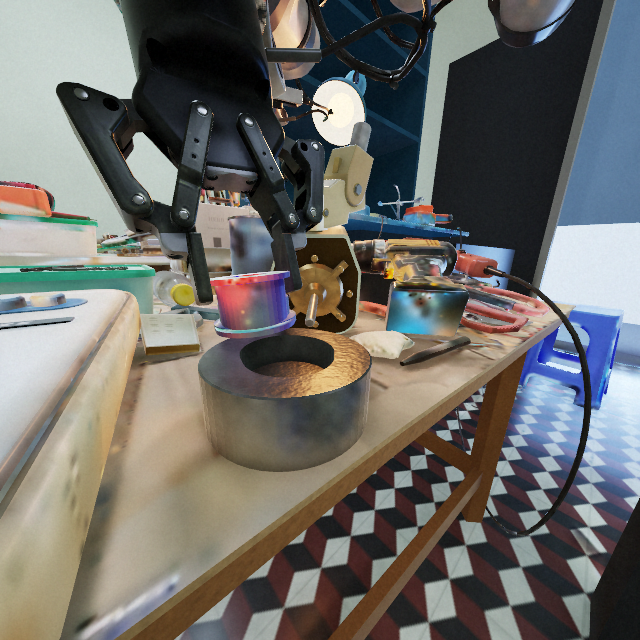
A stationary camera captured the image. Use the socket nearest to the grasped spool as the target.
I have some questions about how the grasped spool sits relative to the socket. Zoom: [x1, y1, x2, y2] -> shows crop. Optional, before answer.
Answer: [140, 200, 400, 460]
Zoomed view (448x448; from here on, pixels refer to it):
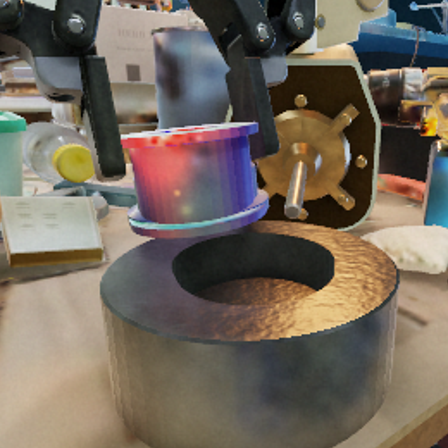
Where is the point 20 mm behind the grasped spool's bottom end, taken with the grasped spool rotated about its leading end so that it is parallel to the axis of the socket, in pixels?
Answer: (199, 164)
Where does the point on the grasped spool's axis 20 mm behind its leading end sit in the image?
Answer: (193, 164)
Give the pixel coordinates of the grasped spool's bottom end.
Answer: (201, 215)
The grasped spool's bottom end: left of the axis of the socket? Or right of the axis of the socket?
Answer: left
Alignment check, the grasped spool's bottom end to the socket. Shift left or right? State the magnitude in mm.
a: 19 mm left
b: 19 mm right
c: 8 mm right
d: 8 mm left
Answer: b
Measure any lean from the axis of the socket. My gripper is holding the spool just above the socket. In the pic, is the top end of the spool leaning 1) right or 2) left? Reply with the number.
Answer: 2
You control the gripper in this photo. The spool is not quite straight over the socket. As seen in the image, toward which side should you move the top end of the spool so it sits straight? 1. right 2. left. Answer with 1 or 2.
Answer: 1
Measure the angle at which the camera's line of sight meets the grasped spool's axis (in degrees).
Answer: 76
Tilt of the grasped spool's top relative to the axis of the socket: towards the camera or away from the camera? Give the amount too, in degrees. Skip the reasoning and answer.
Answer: 2 degrees away
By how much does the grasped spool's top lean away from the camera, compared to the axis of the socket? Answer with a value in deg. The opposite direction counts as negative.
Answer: 2
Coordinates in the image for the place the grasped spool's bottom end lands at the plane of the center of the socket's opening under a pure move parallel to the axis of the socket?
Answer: (202, 235)
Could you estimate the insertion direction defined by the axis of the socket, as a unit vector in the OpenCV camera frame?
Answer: [-0.02, 0.96, 0.27]
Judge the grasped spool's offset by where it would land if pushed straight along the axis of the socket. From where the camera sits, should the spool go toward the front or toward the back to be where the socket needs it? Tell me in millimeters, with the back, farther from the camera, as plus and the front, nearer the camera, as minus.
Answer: -30 mm
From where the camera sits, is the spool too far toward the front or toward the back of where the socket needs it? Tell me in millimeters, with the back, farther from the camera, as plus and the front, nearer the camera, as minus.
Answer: +30 mm
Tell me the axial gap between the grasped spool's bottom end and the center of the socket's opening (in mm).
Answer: 8
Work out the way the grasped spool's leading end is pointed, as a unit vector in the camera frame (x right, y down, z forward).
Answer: [0.09, 0.96, 0.25]
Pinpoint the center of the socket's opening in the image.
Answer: (256, 261)
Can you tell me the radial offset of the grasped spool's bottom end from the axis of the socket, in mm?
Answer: 35
